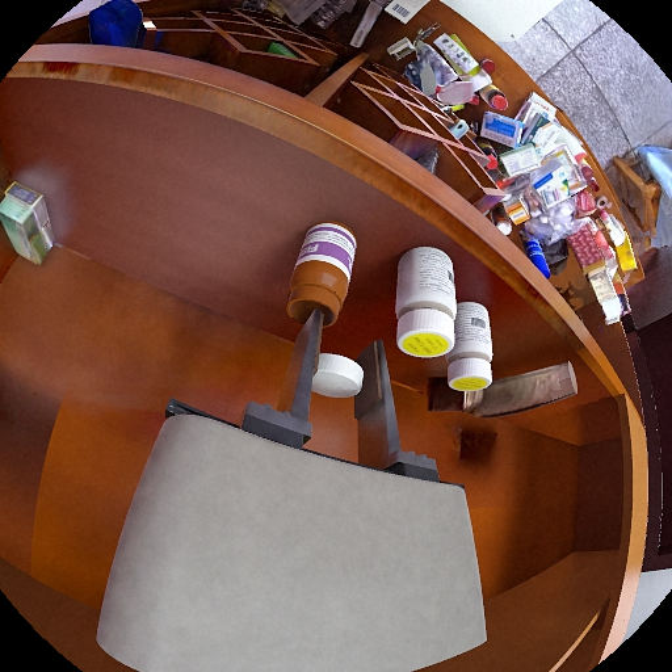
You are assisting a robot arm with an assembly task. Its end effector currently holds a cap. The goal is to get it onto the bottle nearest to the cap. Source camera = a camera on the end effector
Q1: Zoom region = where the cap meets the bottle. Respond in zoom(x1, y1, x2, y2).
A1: zoom(240, 260, 390, 410)
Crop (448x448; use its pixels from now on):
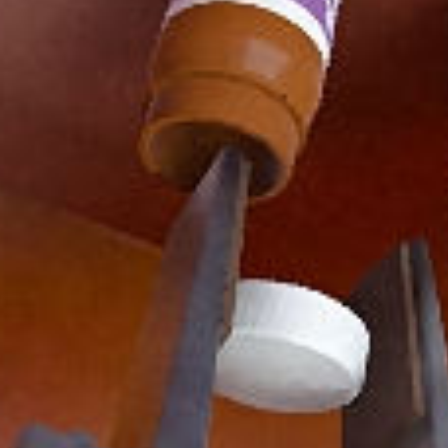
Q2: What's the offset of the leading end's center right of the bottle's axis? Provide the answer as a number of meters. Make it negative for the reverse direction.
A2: 0.0202
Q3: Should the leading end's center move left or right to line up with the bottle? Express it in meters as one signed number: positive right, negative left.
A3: -0.0202
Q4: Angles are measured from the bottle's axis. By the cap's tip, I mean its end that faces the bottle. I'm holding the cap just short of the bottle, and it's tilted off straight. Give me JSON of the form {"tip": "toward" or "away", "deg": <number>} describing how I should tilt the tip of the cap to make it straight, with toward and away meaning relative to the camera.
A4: {"tip": "toward", "deg": 6}
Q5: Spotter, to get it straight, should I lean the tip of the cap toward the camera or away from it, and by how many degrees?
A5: Toward the camera, 6°
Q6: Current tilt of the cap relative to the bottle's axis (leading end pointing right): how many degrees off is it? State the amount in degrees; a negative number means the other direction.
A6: 1
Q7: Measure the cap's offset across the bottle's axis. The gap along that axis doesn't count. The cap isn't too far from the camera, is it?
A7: Yes, it is.
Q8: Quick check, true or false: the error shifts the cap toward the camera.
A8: False
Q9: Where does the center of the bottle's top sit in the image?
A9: (213, 162)
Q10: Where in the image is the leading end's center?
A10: (279, 329)
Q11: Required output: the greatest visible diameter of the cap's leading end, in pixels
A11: 181
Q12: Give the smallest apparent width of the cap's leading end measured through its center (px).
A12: 84
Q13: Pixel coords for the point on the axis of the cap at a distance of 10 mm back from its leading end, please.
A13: (270, 372)
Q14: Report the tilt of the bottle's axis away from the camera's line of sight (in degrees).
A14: 58
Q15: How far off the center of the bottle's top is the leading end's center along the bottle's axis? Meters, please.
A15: 0.0251 m
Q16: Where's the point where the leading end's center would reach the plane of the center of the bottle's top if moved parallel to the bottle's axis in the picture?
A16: (299, 223)
